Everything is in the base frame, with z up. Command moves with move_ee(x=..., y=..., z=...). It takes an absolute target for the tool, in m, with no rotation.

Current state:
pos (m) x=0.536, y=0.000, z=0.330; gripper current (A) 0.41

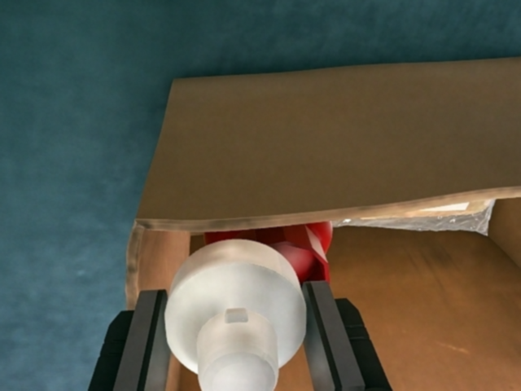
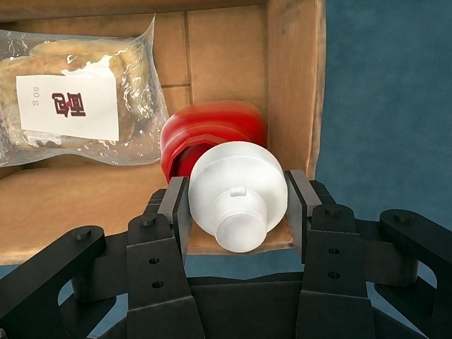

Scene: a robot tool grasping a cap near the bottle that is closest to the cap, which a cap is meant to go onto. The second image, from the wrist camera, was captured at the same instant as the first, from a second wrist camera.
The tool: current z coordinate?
0.330
